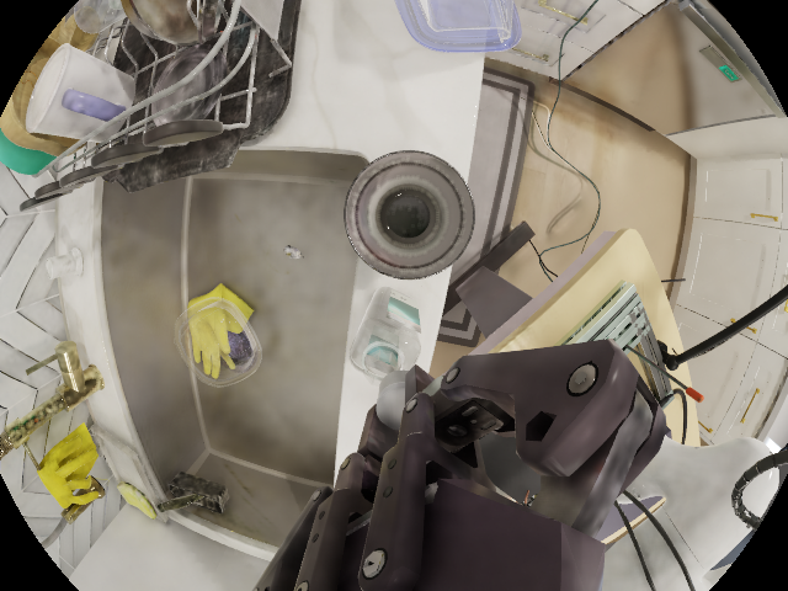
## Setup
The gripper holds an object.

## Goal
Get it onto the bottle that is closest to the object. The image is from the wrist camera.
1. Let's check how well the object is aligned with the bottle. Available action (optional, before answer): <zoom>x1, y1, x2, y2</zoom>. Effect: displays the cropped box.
<zoom>320, 310, 460, 450</zoom>
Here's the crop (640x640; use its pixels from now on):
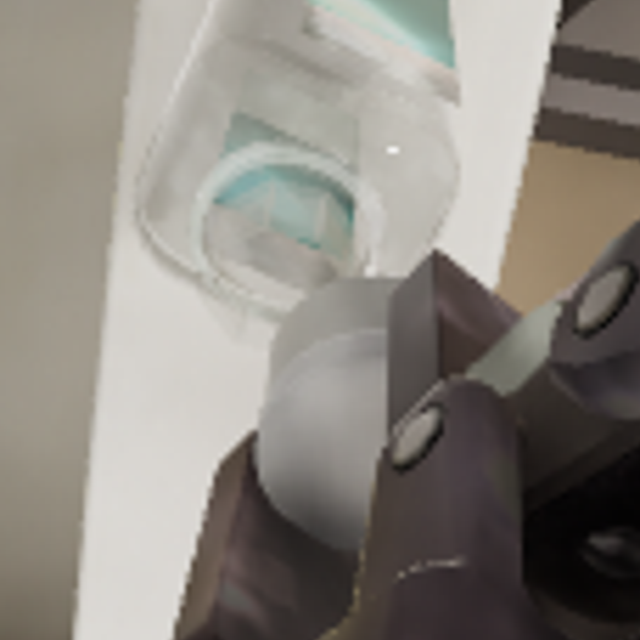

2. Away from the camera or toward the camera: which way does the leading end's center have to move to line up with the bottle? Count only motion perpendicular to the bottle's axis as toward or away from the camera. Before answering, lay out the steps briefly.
Leading end at (374, 368), bottle at (277, 289)
Gap along the axis ≈ 8.8 mm
Pushed straight on, it lands at (375, 327)
Its miss has a component of 27.6 px away from the camera
Scale that way ≈ 7.54 px/mm
Offset = 27.6 / 7.54 = 3.7 mm
Answer: Toward

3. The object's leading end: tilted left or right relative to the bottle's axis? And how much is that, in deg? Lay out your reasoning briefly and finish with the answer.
Leading end at (374, 368)
10 mm back along its center line: (374, 415)
If it were straight, that would be at (372, 421)
The difference has a component of 1.2 px right
At about 9.78 px/mm, that's 1.2 / 9.78 = 0.1 mm
Its rear end leans asin(0.1 / 10) = 1° that way, so its leading end points left
Answer: 1 degree left

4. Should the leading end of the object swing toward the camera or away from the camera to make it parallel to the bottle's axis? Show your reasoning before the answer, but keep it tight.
If it were straight, the object would be seen about 33° from end-on
It's seen about 29° from end-on
Its rear end leans 33 - 29 = 4° toward the camera, so its leading end points away from the camera
Answer: Toward

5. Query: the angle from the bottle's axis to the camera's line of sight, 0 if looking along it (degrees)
30

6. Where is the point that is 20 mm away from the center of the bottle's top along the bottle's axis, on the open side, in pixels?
(261, 387)

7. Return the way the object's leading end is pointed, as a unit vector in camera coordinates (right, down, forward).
[0.02, -0.18, 0.98]
